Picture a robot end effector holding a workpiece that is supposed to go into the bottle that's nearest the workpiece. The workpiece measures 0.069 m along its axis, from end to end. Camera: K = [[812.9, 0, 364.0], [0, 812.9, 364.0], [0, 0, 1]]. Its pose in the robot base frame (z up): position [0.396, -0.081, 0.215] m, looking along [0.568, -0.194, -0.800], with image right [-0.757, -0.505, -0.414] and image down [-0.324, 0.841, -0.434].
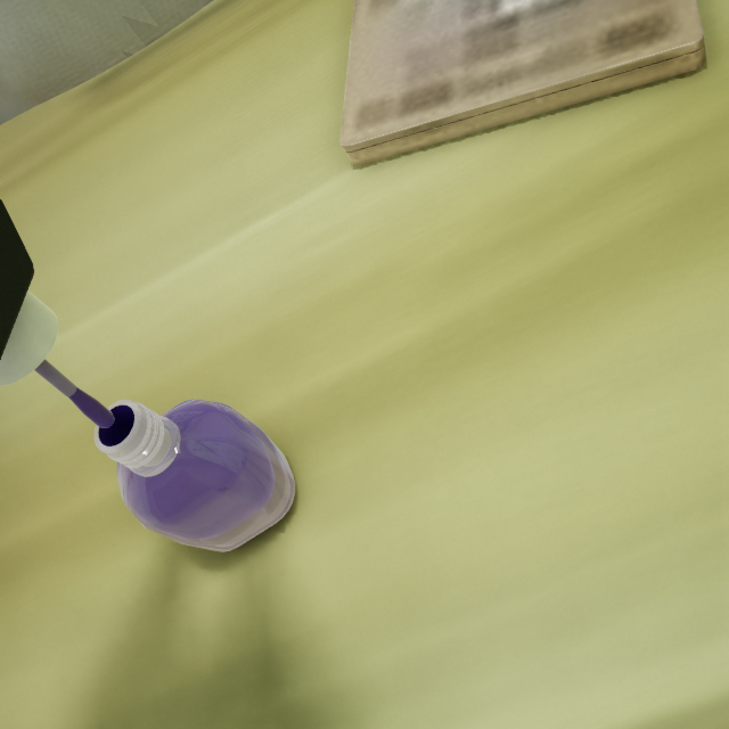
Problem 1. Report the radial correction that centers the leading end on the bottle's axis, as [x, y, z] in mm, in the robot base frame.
[0.0, -0.2, 0.0]
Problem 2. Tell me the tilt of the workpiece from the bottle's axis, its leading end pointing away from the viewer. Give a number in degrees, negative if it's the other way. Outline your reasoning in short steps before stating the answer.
Leading end at (108, 422)
20 mm back along its center line: (45, 369)
If it were straight, that would be at (36, 381)
The difference has a component of 0.1 px toward the viewer
At about 3.38 px/mm, that's 0.1 / 3.38 = 0.0 mm
Its rear end leans asin(0.0 / 20) = 0° that way
Answer: 0
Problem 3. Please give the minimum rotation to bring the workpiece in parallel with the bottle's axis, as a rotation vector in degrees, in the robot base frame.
[-8, 0, 0]
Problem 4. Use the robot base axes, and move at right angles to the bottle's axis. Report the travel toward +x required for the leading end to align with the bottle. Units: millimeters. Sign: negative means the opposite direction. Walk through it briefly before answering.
Move toward the bottom of the picture ≈ -0.2 mm, along [-0.03, 1.00, 0.00]
Move away from the viewer ≈ 0.0 mm, along [1.00, 0.03, 0.00]
x: -0.2 × -0.03 + 0.0 × 1.0 = 0.0 mm
Answer: 0.0
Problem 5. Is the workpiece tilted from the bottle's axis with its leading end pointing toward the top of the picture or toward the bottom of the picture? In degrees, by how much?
8° down
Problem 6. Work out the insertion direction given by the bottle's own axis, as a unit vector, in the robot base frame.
[0.00, 0.00, -1.00]
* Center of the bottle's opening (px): (115, 425)
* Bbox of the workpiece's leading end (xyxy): [100, 414, 116, 430]
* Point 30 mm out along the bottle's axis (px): (4, 362)
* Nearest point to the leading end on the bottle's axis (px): (109, 421)
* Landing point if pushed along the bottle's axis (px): (115, 426)
